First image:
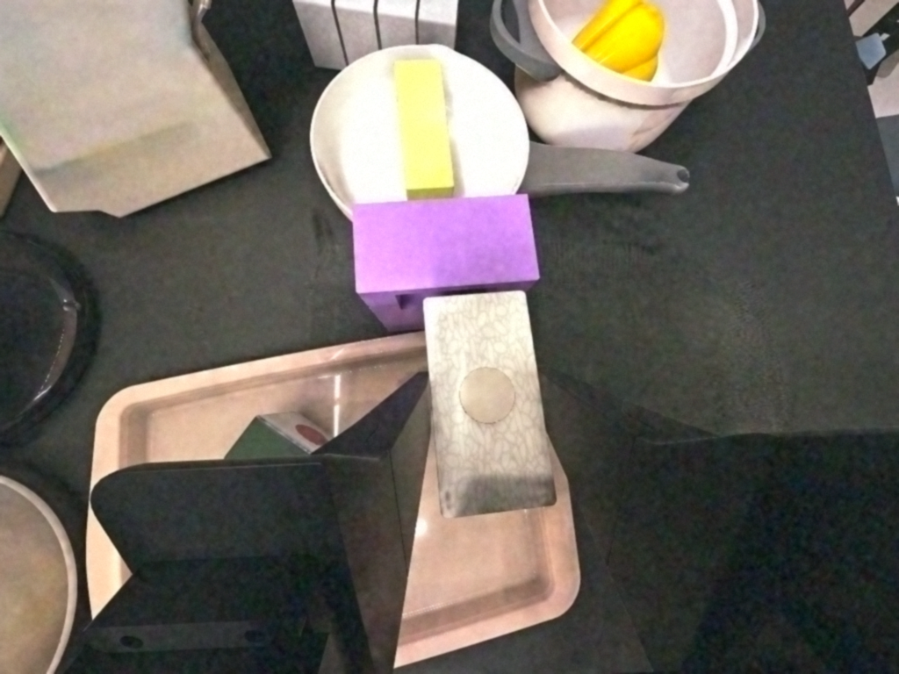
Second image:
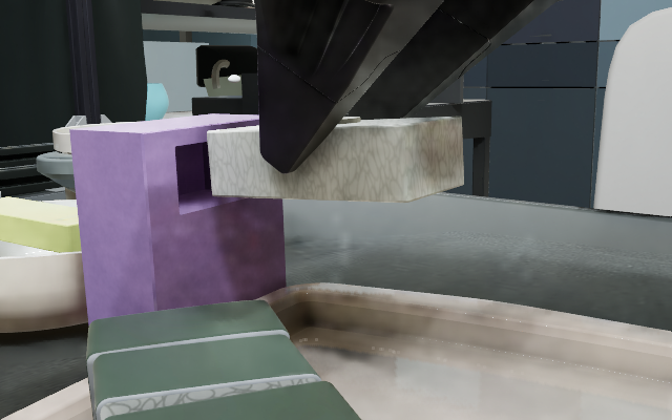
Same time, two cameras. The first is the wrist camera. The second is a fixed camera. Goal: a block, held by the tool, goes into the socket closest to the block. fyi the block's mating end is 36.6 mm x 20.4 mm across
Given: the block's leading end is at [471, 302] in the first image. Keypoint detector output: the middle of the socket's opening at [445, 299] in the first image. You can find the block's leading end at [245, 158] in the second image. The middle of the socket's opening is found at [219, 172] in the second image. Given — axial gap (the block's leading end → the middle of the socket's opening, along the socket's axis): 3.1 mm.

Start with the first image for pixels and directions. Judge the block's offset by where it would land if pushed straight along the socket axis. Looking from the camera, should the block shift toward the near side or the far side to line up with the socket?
Far side

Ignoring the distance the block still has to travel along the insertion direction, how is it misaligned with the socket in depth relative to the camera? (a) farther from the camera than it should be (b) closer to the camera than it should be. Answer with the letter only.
b

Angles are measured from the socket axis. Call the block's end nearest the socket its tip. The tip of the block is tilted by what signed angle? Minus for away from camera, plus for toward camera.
-3°

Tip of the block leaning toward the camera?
No

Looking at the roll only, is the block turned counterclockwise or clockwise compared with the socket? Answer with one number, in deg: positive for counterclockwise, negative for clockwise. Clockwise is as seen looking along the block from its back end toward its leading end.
-1

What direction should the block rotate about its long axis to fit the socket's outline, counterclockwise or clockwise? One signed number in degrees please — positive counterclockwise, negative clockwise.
+1

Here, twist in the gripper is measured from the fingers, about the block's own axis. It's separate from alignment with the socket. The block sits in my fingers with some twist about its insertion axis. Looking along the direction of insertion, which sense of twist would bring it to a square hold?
Counterclockwise
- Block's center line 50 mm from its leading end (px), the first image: [486, 438]
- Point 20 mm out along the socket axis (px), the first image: [450, 349]
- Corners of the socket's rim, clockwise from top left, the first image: [394, 295], [497, 287], [487, 302], [401, 309]
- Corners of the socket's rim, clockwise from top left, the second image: [174, 146], [255, 134], [258, 195], [179, 215]
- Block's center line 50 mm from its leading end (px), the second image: [374, 157]
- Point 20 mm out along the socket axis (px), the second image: [267, 176]
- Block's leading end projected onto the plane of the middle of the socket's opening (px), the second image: [238, 157]
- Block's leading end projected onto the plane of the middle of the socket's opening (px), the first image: [470, 294]
